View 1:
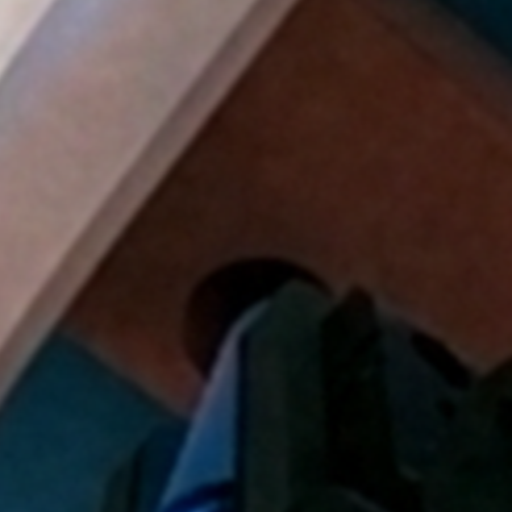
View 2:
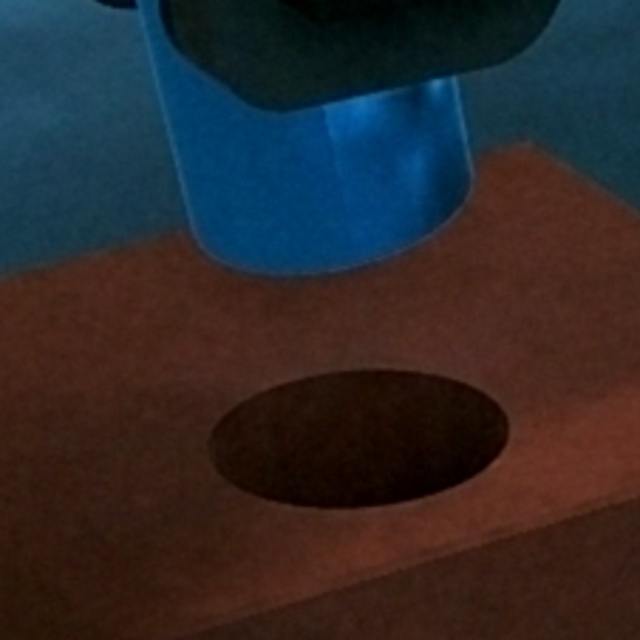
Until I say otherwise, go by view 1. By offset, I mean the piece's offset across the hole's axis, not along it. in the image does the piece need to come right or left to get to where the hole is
left

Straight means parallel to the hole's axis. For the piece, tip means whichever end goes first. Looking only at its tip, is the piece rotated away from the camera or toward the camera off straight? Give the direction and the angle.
Away from the camera, 4.2°

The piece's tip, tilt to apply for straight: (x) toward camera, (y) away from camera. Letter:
x

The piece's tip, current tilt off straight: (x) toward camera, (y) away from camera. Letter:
y

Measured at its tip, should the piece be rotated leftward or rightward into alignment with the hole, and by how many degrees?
Leftward, 6.8°

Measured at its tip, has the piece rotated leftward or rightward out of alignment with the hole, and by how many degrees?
Rightward, 6.8°

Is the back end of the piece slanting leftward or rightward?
It slants leftward.

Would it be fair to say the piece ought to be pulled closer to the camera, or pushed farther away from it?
pushed

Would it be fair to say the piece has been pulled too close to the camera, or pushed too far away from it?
pulled
